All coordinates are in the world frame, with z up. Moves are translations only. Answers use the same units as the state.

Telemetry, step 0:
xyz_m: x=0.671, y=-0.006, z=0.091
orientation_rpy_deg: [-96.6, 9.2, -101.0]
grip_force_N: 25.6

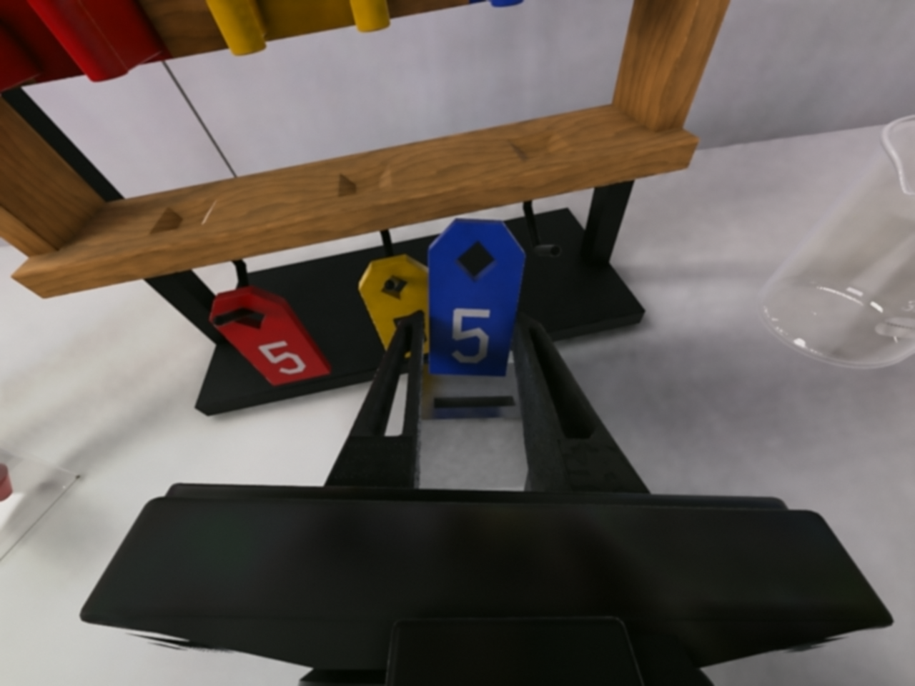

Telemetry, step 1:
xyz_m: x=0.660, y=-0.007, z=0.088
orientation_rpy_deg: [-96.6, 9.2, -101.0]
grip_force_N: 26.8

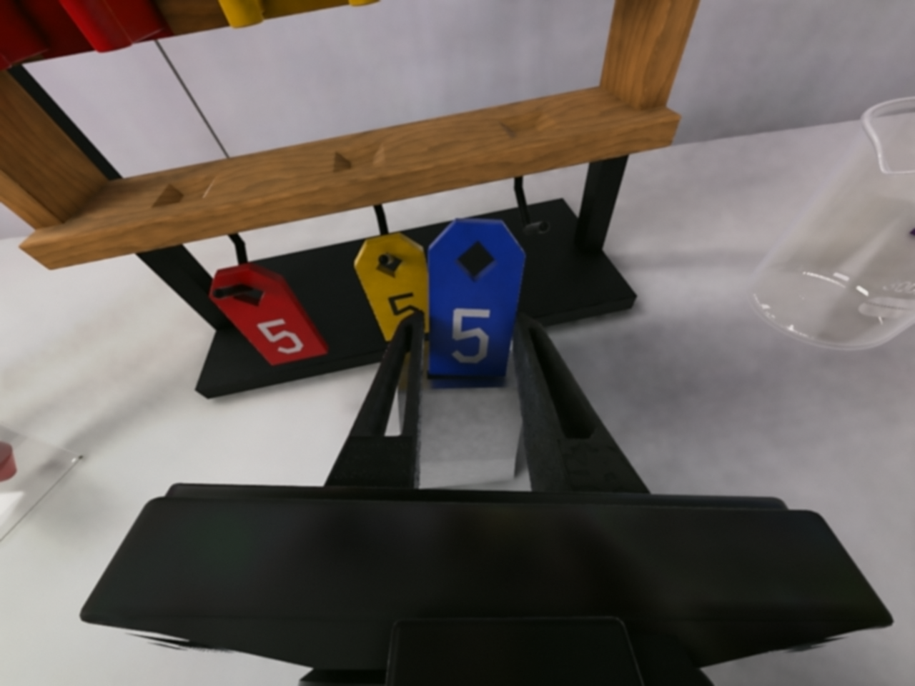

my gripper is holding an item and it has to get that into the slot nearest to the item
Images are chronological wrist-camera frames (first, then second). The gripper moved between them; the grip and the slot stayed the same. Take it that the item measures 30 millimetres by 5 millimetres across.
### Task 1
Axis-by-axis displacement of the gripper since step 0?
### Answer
x=-0.011, y=-0.001, z=-0.003
